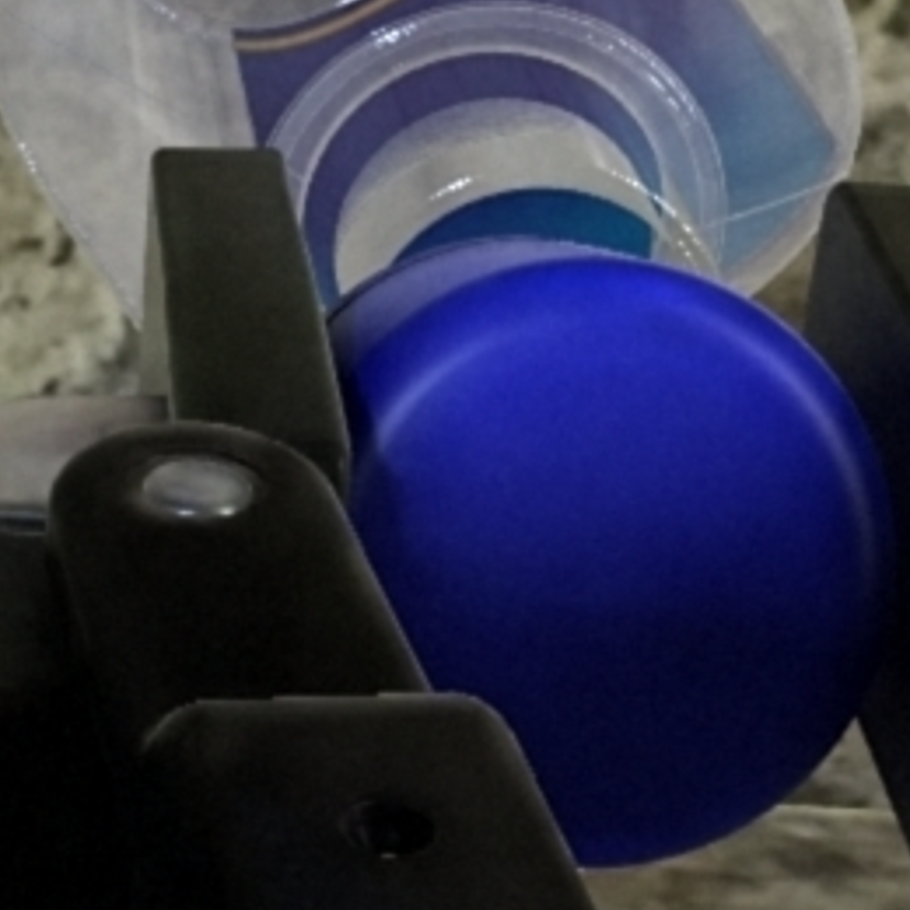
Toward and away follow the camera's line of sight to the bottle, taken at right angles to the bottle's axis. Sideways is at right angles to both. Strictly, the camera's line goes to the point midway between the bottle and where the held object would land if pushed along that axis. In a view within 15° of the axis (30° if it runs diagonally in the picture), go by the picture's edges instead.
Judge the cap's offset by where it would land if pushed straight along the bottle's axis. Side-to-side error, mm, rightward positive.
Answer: -4 mm
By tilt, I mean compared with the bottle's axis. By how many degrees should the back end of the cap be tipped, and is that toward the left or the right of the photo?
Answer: 8°, toward the left.
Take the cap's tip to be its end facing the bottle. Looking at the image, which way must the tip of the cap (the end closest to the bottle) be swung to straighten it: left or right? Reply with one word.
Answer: right
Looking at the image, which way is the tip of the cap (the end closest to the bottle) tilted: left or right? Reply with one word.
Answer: left
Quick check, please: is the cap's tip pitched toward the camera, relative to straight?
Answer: No
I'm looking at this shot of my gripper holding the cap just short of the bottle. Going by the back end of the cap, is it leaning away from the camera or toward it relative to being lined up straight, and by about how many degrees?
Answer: Toward the camera, 19°
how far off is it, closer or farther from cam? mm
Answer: closer, 4 mm
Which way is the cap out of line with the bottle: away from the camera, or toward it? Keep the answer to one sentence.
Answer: It is out of line toward the camera.
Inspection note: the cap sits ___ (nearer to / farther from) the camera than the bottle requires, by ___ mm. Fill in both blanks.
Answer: Nearer to, 4 mm
